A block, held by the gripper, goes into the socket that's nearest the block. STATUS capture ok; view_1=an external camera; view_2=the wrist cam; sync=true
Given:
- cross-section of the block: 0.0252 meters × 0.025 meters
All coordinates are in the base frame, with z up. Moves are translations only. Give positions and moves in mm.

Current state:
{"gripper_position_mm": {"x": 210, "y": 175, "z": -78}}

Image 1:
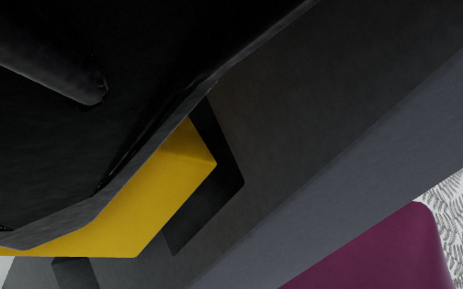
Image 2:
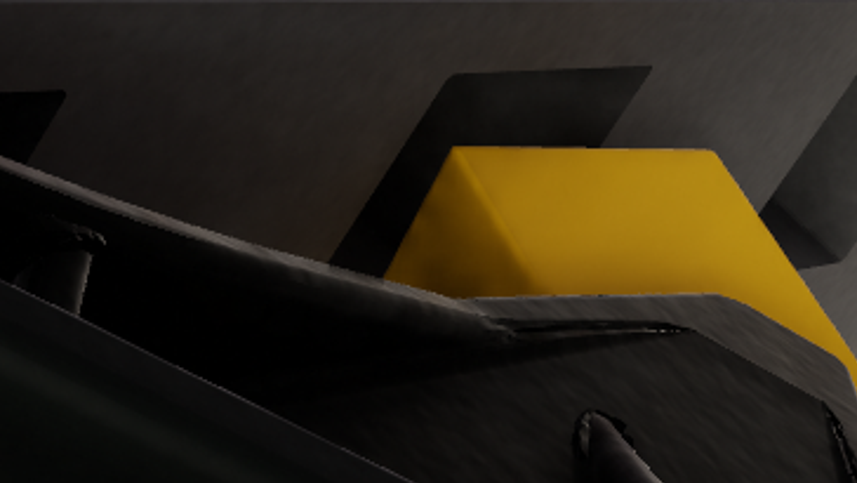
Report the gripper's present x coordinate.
210
